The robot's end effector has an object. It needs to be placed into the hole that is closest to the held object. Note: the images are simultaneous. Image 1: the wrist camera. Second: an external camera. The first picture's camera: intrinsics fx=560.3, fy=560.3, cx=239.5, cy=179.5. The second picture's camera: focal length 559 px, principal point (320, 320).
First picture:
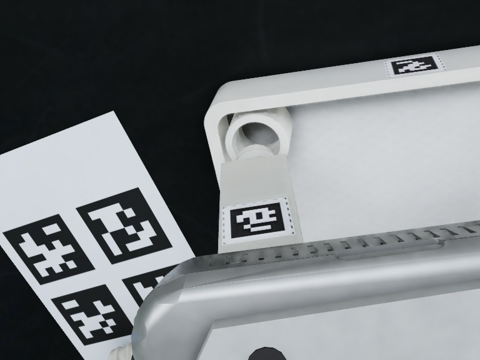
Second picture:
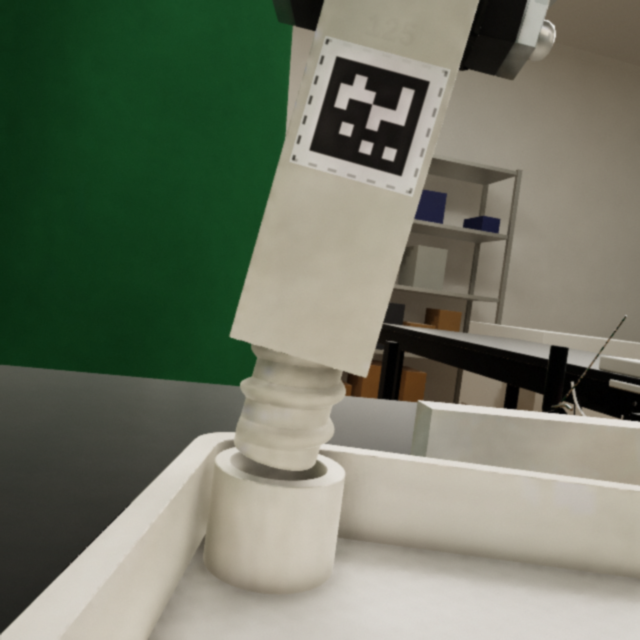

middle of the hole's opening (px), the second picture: (279, 463)
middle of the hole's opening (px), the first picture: (256, 144)
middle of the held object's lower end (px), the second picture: (273, 454)
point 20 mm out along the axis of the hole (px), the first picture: (251, 162)
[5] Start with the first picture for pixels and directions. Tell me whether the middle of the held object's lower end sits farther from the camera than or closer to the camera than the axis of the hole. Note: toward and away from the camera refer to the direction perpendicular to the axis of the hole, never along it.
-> farther
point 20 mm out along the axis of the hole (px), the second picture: (288, 384)
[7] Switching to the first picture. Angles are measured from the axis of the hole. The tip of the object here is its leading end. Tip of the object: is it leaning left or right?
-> Left.
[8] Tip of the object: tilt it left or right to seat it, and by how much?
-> Right by 9°
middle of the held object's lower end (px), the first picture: (255, 161)
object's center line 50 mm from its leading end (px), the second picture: (333, 251)
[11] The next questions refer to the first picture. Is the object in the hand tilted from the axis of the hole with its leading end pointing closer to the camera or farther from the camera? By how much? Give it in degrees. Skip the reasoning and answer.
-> farther, 3 degrees
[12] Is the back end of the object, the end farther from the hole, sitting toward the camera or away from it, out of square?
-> Toward the camera
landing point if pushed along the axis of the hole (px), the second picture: (271, 472)
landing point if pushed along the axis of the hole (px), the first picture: (256, 157)
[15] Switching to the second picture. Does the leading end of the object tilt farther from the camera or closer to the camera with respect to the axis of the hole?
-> farther
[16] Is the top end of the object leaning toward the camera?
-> Yes
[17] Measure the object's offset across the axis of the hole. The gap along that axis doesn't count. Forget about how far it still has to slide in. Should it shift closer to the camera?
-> No
